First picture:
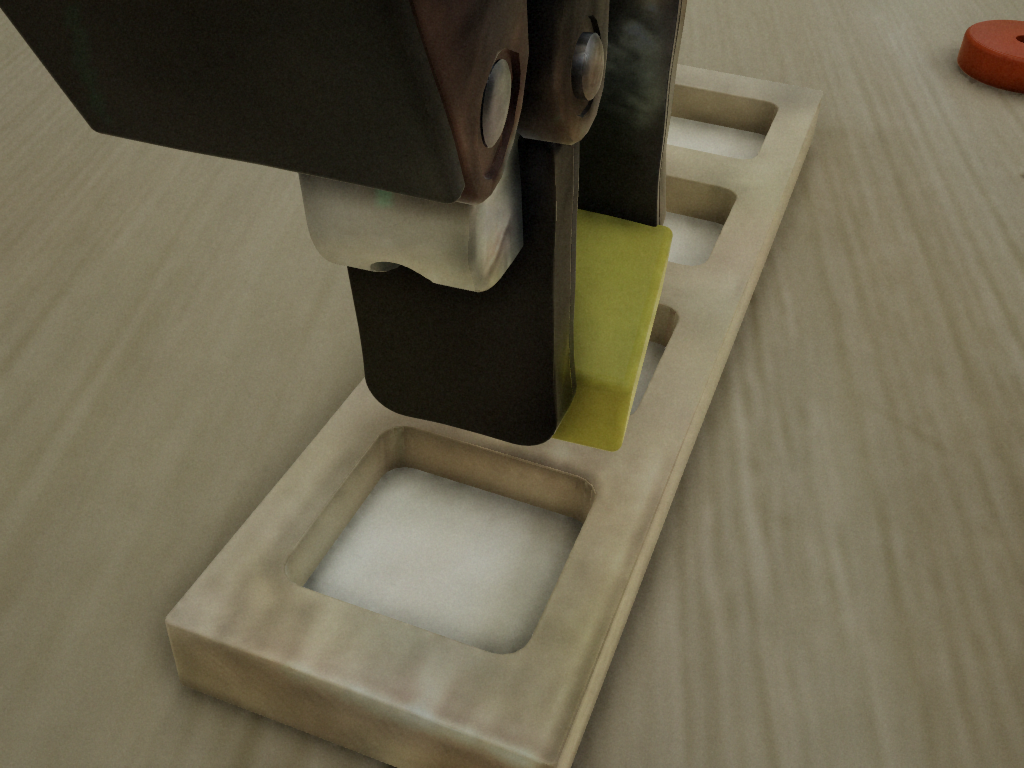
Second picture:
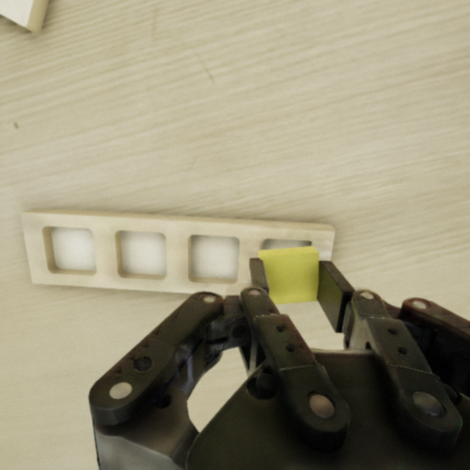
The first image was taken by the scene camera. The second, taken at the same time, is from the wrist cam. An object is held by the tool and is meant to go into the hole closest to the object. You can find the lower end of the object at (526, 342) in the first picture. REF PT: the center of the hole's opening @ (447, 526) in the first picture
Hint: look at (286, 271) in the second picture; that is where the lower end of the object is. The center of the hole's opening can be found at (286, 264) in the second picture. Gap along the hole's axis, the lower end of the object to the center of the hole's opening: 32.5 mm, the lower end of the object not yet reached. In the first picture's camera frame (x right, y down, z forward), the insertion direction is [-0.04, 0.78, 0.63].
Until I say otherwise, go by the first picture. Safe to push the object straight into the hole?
No. Tilt the object's tail end 5 deg to the far side, pivoting on its leading end. Roll it 7 deg clockwise, as seen from its tail end. Shift the object 9.9 mm left. Then slide it straight in.
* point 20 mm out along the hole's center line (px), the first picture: (447, 422)
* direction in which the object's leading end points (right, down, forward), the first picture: [-0.06, 0.73, 0.69]
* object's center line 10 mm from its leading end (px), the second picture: (290, 278)
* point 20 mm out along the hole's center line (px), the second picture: (290, 276)
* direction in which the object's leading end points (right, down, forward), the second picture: [-0.03, -0.25, 0.97]
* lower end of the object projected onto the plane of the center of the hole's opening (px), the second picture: (280, 252)
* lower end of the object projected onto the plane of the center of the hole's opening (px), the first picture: (516, 522)
